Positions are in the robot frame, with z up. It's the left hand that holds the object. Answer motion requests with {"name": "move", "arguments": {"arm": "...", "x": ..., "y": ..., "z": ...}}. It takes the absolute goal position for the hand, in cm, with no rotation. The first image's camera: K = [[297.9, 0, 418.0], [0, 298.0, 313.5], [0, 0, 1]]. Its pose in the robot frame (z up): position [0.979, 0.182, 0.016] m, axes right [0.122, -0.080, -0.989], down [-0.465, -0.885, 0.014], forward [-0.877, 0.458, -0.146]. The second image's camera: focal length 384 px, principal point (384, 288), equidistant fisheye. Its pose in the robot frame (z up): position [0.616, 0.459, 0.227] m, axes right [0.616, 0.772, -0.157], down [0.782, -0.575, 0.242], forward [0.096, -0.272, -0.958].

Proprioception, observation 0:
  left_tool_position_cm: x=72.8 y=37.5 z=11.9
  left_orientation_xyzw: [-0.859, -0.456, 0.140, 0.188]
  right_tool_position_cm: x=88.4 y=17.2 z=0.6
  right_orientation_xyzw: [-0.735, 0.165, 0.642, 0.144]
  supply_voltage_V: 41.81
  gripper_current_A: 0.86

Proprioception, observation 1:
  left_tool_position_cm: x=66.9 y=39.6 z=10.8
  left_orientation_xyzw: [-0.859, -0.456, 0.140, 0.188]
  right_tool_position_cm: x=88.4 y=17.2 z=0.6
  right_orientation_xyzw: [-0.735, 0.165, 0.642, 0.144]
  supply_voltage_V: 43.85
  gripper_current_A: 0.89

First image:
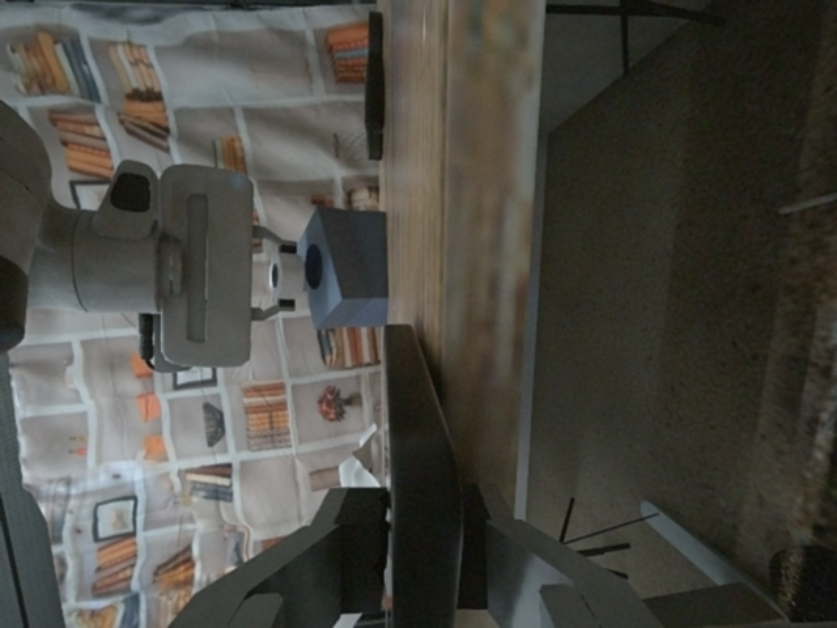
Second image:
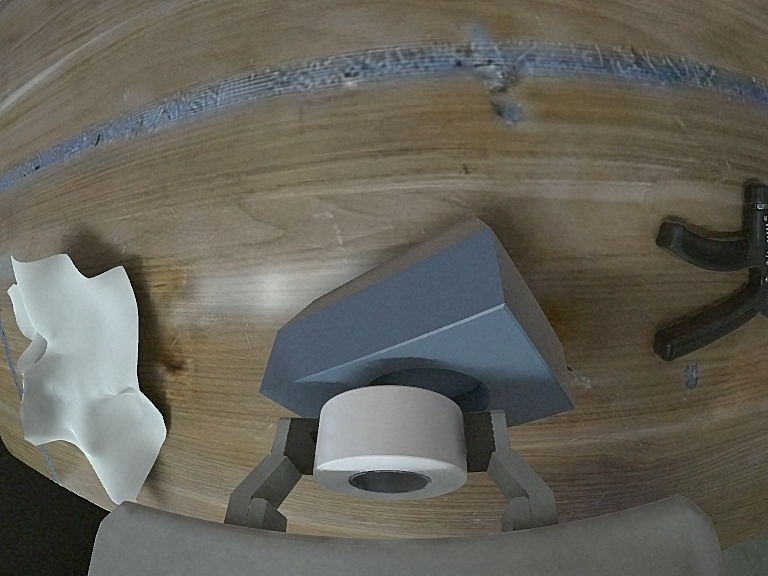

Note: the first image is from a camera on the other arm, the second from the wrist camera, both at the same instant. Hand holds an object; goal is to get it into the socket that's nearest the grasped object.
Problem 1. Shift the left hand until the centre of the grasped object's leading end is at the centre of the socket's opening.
{"name": "move", "arguments": {"arm": "left", "x": 67.8, "y": 40.4, "z": 8.9}}
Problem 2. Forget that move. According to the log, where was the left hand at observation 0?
x=72.8 y=37.5 z=11.9
